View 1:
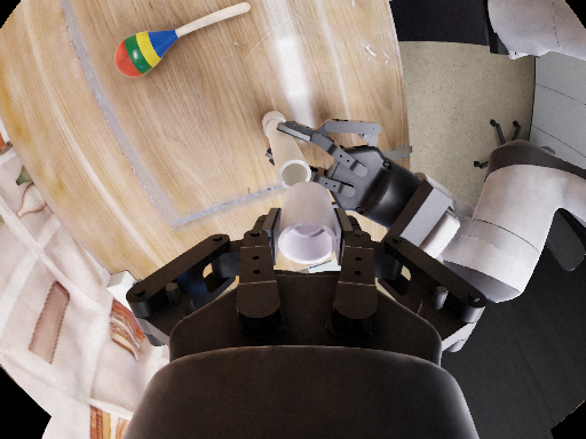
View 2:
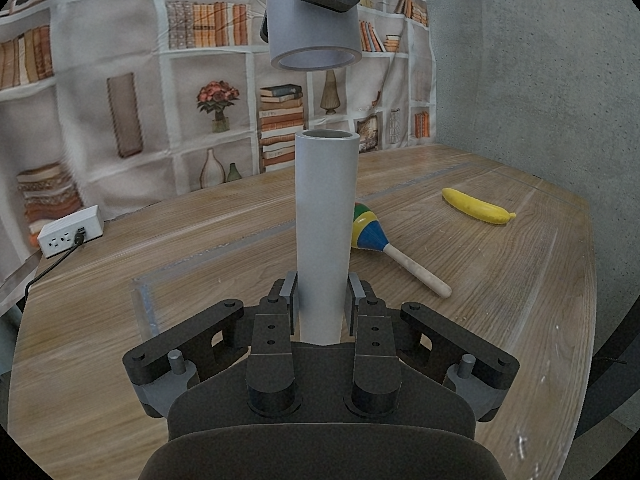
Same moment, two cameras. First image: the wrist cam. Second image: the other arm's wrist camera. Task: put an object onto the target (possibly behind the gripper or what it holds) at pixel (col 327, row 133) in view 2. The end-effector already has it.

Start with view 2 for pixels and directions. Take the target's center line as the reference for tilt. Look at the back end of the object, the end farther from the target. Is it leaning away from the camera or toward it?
Away

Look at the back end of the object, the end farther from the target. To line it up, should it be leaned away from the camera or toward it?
Toward it

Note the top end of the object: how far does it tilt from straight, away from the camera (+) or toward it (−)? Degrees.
10°

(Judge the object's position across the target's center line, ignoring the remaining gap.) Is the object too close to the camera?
Yes.

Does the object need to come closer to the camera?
No.

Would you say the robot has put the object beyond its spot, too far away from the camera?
No

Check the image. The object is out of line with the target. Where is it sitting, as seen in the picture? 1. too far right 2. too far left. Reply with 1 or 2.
2

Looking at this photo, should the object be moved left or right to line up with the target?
It should be moved right.

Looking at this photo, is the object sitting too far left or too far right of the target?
It's sitting too far left.

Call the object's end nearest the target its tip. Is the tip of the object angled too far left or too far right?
Too far right

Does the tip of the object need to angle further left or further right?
Further left

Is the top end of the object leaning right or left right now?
Left
